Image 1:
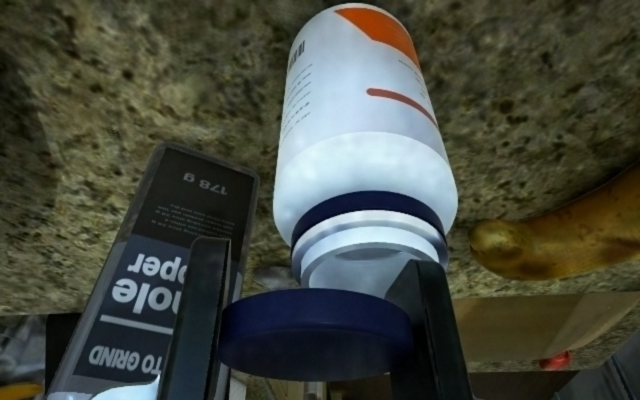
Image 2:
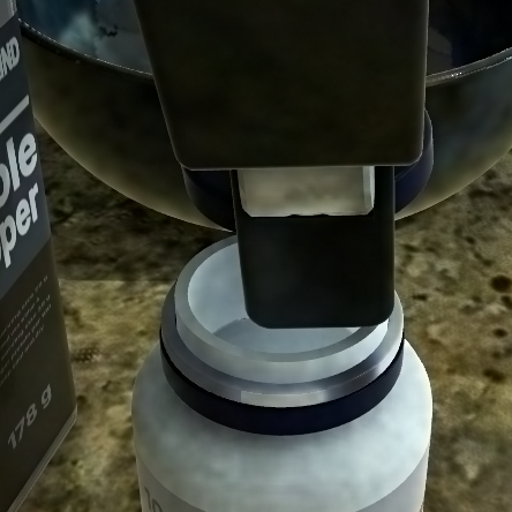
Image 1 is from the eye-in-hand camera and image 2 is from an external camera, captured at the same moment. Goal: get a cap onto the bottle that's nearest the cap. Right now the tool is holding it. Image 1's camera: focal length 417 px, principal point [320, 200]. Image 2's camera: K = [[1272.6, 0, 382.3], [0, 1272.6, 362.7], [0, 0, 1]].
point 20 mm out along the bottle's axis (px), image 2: [282, 182]

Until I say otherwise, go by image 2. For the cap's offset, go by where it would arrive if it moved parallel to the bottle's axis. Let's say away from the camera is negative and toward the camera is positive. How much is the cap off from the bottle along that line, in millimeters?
-13.9 mm

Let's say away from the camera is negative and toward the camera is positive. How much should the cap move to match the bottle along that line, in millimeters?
+13.9 mm
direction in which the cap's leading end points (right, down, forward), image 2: [0.07, 0.73, 0.68]

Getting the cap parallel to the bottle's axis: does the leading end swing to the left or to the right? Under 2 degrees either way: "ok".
left
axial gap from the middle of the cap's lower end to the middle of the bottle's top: 13.8 mm
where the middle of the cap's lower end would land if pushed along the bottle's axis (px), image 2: [308, 238]
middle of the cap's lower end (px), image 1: [314, 326]
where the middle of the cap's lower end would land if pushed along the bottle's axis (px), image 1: [315, 269]
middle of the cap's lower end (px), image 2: [309, 166]
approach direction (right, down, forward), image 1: [0.01, -0.73, 0.68]
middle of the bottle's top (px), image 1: [370, 284]
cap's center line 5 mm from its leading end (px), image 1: [313, 351]
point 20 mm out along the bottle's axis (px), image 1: [377, 369]
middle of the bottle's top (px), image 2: [282, 291]

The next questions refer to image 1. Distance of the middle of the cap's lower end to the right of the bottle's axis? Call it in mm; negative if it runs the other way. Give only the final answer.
-12.6

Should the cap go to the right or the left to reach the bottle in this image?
The right
